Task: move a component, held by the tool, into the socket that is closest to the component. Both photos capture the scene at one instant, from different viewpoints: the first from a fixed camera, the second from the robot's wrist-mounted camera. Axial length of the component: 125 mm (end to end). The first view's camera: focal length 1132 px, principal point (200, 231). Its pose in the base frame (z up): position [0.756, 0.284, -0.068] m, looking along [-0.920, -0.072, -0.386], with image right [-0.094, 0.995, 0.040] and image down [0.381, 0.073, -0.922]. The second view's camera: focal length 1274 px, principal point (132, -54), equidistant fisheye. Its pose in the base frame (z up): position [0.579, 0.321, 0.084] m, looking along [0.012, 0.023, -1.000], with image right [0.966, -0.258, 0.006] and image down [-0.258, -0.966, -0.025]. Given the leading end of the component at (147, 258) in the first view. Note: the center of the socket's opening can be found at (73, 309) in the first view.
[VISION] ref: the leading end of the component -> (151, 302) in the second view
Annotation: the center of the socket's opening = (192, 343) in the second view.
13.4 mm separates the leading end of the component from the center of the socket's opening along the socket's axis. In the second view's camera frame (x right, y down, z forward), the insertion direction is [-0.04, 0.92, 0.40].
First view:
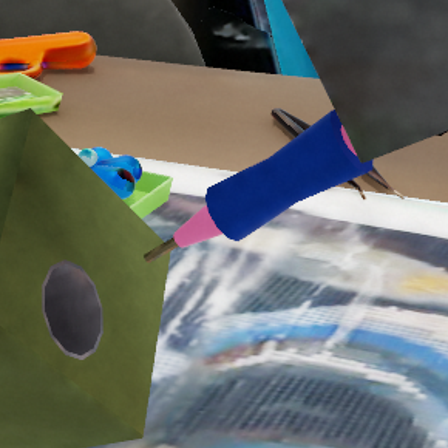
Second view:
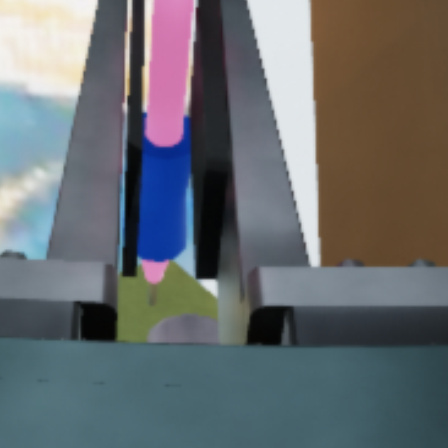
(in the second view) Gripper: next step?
Swing the component's tail end 13.3° away from the camera, pivoting on its leading end. Move the component 8.5 mm right and 4.2 mm away from the camera. Then slide it straight in.
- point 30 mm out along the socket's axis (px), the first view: (214, 276)
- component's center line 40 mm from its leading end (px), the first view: (322, 157)
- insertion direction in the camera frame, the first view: [-0.85, 0.22, 0.47]
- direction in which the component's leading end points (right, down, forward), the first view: [-0.75, 0.43, 0.50]
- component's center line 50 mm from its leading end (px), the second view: (165, 115)
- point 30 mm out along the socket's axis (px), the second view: (203, 222)
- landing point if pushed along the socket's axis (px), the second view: (148, 353)
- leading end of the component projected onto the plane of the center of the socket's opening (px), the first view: (88, 273)
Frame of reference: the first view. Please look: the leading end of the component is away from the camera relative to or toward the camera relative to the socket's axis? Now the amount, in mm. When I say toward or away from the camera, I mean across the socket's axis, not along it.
away, 7.5 mm
